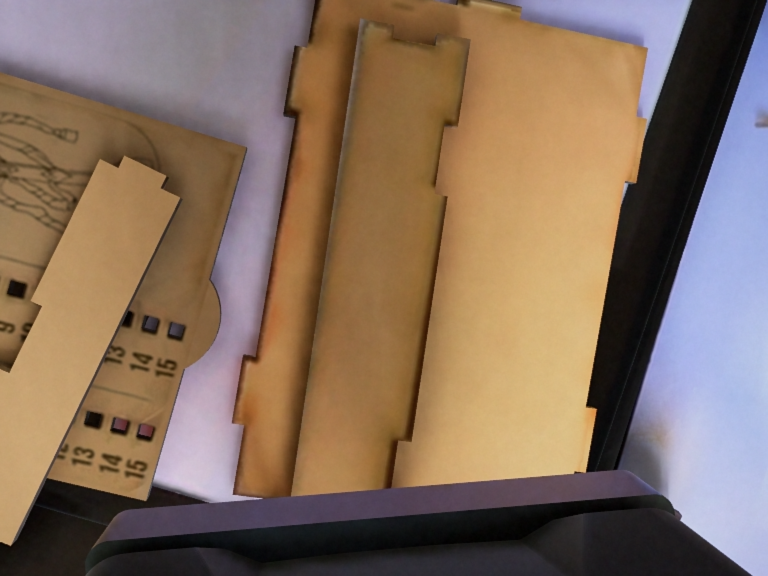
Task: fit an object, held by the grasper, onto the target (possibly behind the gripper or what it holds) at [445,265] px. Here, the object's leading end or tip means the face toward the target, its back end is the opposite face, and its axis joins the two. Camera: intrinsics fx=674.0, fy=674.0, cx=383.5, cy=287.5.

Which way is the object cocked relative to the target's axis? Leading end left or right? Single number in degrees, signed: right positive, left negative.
1
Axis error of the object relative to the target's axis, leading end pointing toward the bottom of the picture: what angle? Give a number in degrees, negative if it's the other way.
1
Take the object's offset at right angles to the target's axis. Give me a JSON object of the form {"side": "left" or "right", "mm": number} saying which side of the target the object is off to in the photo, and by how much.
{"side": "left", "mm": 19}
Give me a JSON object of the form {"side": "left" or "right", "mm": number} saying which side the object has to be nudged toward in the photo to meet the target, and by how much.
{"side": "right", "mm": 19}
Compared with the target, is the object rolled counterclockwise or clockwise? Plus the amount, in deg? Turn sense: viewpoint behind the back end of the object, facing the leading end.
1° counterclockwise
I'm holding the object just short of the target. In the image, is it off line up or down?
down
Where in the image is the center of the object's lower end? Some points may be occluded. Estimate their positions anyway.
(368, 318)
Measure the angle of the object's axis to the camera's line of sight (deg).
5
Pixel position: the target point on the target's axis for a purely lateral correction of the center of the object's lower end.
(447, 265)
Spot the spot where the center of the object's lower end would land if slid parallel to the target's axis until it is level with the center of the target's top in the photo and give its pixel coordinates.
(367, 317)
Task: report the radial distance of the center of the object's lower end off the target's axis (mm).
22
